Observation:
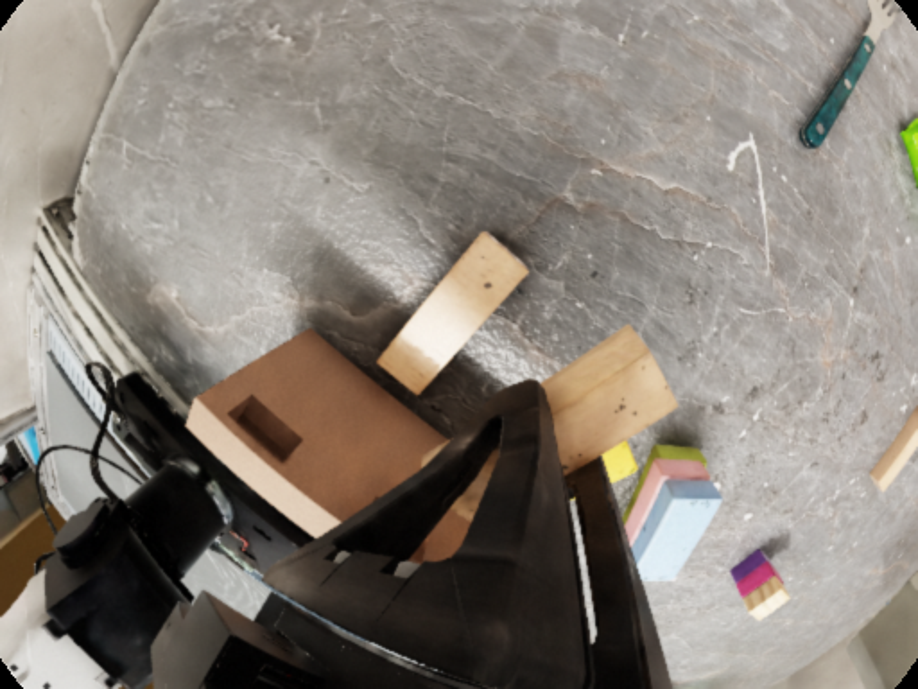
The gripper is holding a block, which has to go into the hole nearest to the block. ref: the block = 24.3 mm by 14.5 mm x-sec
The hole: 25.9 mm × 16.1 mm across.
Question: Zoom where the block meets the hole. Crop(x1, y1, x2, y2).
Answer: crop(260, 209, 740, 689)
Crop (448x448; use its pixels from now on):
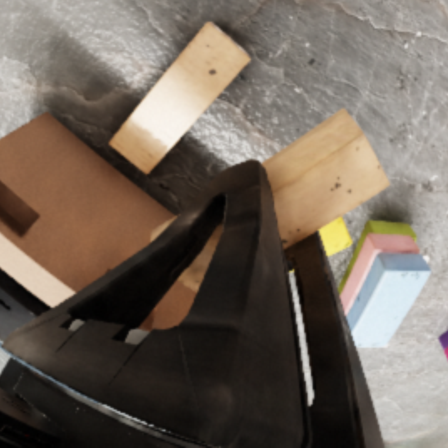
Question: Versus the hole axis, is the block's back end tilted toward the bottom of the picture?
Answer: yes
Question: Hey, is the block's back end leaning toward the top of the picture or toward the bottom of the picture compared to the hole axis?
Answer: down
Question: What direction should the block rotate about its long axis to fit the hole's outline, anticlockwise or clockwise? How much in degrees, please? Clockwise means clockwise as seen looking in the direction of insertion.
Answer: 16° clockwise
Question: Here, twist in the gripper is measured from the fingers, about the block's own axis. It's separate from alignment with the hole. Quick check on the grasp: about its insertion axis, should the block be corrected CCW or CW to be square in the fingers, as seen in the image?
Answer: CW
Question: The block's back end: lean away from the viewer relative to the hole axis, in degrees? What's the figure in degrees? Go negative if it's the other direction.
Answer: 3
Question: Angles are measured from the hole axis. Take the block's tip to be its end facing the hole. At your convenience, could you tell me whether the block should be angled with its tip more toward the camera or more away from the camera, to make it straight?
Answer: Away
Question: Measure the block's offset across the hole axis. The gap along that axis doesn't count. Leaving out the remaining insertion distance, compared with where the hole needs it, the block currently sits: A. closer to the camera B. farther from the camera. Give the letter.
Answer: B
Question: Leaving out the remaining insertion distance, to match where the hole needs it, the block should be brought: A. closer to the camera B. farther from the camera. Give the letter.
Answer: A
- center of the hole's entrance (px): [128, 299]
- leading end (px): [173, 262]
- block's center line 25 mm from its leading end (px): [232, 231]
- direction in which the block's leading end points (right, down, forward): [-0.77, 0.56, 0.32]
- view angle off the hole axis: 45°
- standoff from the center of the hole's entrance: 27.5 mm
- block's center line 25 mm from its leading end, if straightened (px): [221, 220]
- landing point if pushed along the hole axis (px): [131, 298]
